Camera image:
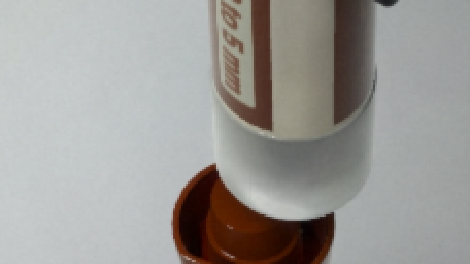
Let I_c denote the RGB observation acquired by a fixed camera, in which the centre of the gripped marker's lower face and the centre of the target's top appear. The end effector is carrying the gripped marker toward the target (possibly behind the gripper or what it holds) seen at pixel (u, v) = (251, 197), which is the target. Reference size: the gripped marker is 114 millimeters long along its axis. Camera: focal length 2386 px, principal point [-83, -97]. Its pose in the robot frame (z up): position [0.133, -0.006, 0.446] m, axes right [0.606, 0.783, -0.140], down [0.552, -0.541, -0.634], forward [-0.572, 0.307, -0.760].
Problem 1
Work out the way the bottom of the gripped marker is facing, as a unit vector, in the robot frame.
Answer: [-0.02, 0.00, -1.00]

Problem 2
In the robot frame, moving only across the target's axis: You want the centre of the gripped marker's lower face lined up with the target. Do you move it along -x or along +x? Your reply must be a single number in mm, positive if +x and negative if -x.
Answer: -0.4

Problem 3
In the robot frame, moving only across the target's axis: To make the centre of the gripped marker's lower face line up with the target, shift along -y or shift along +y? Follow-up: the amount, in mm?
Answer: 6.2 mm -y

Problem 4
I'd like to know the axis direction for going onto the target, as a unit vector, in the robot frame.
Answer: [0.00, 0.00, -1.00]

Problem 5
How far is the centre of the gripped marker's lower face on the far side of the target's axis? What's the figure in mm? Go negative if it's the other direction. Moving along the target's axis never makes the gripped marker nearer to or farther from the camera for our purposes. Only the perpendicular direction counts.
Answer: +3.8

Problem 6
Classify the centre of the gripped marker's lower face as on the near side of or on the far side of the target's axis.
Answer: far side

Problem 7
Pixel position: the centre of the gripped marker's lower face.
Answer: [293, 153]

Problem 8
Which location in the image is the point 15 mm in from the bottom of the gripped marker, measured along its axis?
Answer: [292, 78]

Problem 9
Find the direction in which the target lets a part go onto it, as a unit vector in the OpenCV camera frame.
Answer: [0.14, 0.63, 0.76]

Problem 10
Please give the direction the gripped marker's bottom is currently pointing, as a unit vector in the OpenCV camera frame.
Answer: [0.13, 0.62, 0.77]

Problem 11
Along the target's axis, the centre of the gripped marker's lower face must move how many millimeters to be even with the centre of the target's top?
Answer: 3.0 mm

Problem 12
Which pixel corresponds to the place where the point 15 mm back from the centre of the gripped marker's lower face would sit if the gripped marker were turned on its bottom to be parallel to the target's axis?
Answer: [291, 77]

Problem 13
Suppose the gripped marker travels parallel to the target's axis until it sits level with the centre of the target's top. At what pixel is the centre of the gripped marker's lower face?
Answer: [294, 168]

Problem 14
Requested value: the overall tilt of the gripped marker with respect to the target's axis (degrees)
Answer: 1
